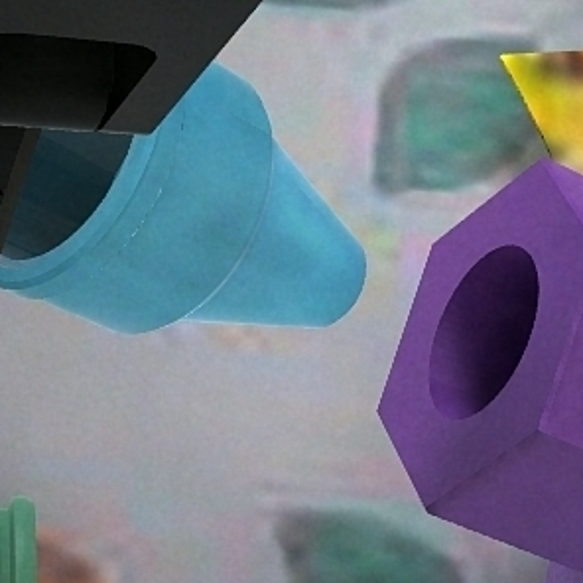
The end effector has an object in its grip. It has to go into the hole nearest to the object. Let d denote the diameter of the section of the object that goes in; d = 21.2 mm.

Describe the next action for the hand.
Swing the object's rear end 3 degrees down in the image and 12 degrees farther from the camera, pivoting on its leading end. Shift the object 1.6 mm up in the image and 2.3 mm farther from the camera. Then slide it straight in.
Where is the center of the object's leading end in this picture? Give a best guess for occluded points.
(336, 284)
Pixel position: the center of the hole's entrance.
(482, 332)
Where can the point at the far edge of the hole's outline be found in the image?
(442, 314)
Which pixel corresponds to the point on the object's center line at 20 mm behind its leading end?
(209, 220)
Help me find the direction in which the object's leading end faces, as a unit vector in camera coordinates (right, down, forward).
[0.66, 0.35, 0.67]
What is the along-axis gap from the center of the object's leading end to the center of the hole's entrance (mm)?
21.5
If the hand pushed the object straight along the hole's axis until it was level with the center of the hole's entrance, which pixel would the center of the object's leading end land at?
(486, 347)
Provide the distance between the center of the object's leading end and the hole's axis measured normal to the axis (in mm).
2.8
